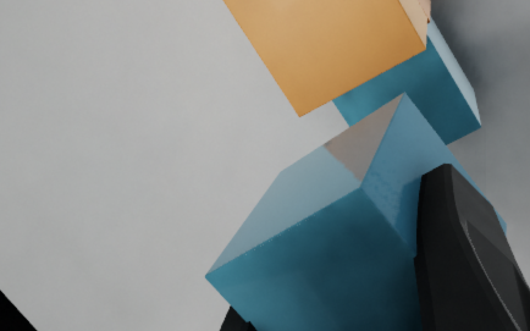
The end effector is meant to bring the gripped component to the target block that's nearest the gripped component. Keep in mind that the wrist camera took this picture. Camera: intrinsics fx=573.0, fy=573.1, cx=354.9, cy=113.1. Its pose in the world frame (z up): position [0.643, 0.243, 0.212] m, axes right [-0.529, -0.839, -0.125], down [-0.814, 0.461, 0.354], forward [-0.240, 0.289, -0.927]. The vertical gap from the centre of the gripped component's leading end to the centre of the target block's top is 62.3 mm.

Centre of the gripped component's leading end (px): (389,196)
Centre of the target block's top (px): (401,106)
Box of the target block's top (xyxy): [321, 27, 482, 178]
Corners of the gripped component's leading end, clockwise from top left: (279,171), (404,91), (507,224), (376,284)
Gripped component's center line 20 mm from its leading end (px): (370,248)
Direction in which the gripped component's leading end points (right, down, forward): [0.25, -0.42, 0.87]
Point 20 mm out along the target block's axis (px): (398,129)
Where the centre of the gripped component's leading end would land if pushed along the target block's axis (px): (402,108)
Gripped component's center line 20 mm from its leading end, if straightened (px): (382,243)
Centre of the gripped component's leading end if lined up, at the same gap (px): (389,195)
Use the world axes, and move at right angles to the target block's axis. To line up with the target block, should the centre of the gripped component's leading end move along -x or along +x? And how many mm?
0.4 mm +x
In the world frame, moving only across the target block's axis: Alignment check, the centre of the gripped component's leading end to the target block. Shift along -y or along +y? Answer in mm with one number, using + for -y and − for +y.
0.2
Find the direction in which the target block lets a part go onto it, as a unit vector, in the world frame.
[0.00, 0.00, -1.00]
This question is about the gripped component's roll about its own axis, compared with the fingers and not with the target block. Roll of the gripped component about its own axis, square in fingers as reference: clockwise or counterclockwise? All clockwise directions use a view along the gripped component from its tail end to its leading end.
Counterclockwise
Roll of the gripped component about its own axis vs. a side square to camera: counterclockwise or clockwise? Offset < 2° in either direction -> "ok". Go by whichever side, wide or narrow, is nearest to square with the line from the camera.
Clockwise
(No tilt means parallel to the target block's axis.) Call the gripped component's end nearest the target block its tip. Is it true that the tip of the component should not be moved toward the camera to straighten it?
Yes
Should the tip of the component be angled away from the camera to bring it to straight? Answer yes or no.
yes
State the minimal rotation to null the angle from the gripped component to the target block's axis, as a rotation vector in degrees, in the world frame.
[9, 0, 0]
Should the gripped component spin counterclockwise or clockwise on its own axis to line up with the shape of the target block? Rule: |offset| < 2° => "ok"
Clockwise
